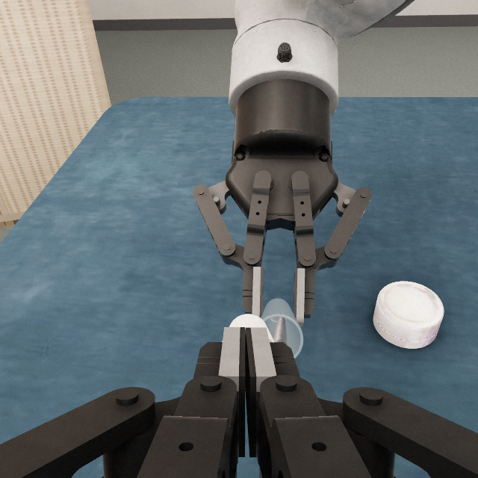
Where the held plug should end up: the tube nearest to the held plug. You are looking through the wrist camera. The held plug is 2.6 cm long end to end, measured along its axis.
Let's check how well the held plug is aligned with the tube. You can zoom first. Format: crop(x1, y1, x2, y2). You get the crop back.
crop(190, 260, 360, 430)
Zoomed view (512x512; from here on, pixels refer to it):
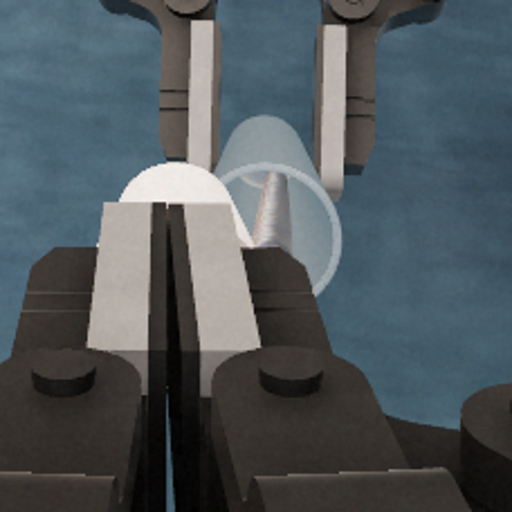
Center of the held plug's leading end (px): (175, 218)
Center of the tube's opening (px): (266, 238)
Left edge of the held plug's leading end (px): (115, 218)
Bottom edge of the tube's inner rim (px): (267, 306)
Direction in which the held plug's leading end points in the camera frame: [0.02, -0.16, 0.99]
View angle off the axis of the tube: 6.4 degrees
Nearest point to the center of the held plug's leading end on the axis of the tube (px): (268, 256)
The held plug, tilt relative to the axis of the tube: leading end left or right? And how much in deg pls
Can't tell exactly from this view: probably between 17.0 degrees left and 22.0 degrees right. I'd look again from closer, or from another side.
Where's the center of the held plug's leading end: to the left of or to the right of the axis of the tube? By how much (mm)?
Left, 11.7 mm
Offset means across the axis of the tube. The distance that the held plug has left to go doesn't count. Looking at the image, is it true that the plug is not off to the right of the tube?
Yes
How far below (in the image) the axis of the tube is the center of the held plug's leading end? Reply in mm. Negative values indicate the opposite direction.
-4.8
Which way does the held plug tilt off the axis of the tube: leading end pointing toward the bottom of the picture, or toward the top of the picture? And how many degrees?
Can't tell exactly from this view: somewhere between 38.0 degrees up and 1.0 degrees down. A closer look or another angle would help.
